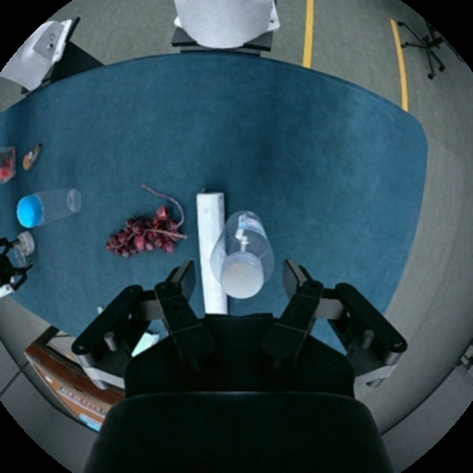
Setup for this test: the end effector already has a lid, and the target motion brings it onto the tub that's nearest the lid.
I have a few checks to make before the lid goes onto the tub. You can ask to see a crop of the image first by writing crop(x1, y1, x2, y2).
crop(0, 200, 100, 300)
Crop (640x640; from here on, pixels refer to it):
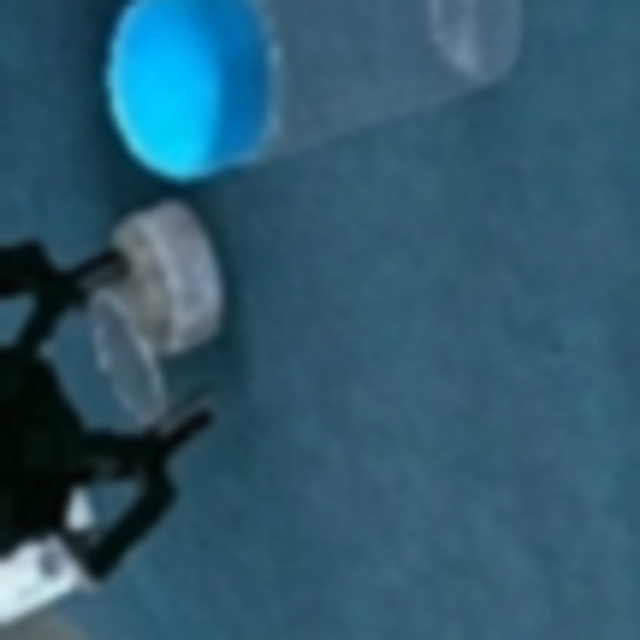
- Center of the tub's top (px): (136, 292)
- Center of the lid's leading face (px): (144, 347)
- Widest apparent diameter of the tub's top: 128 px
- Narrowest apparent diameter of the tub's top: 46 px
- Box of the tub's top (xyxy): [109, 228, 166, 353]
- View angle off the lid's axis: 68°
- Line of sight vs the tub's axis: 65°
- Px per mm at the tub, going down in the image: 2.4
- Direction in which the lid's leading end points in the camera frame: [0.03, -0.38, 0.92]

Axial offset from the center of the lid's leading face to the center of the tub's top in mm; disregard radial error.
Hard to tell from this far: about 0 to 36 mm. A closer look would settle it.
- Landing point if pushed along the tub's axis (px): (154, 342)
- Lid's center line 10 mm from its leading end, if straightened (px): (127, 356)

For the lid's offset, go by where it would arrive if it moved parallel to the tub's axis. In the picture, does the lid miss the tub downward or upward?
It misses downward in the picture.

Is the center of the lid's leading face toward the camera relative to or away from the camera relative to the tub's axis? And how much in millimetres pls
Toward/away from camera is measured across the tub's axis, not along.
Hard to tell from this view: somewhere between 11.0 mm toward and 17.0 mm away. A closer look or another angle would help.

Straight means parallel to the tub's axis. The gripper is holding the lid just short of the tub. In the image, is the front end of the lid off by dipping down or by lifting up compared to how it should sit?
up

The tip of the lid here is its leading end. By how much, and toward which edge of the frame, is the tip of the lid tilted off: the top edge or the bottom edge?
6° toward the top edge
